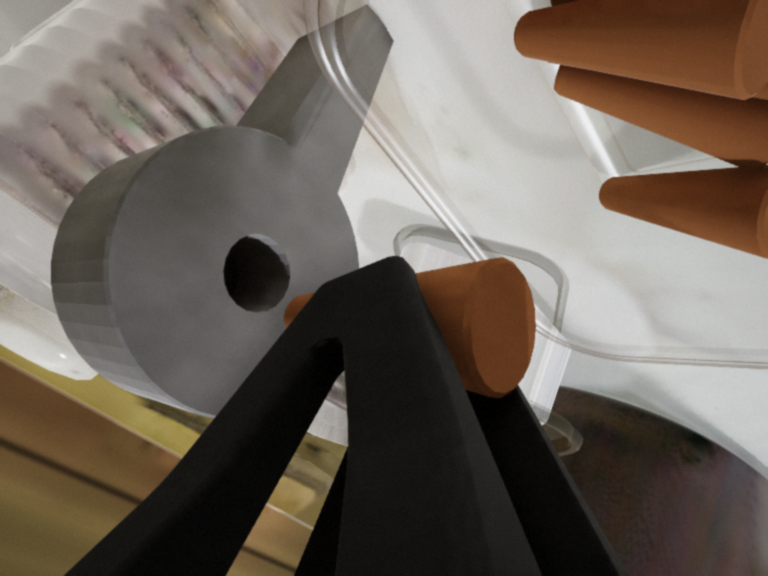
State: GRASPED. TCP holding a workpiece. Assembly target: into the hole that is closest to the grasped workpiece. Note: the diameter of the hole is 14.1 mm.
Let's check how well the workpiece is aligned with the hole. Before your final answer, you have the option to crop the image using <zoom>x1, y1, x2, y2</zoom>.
<zoom>160, 130, 530, 500</zoom>
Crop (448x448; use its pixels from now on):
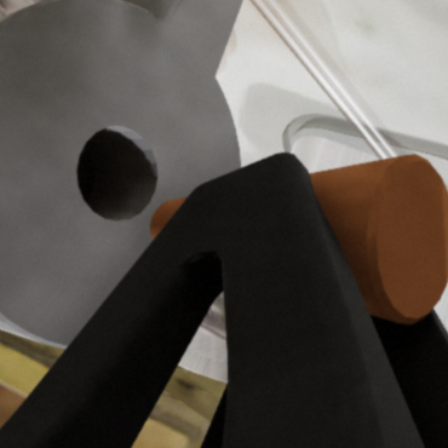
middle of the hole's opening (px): (119, 173)
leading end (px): (167, 226)
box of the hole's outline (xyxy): [77, 126, 157, 220]
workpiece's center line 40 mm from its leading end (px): (419, 239)
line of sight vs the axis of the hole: 34 degrees
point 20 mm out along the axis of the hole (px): (208, 171)
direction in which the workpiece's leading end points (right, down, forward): [-0.75, 0.01, 0.67]
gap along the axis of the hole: 9.4 mm
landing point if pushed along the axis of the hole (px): (128, 224)
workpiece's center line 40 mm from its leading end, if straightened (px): (416, 242)
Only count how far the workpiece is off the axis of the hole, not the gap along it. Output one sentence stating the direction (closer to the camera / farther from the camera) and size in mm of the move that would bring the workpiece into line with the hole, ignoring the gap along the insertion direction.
Move it 1.9 mm closer to the camera.
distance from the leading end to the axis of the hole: 7.9 mm
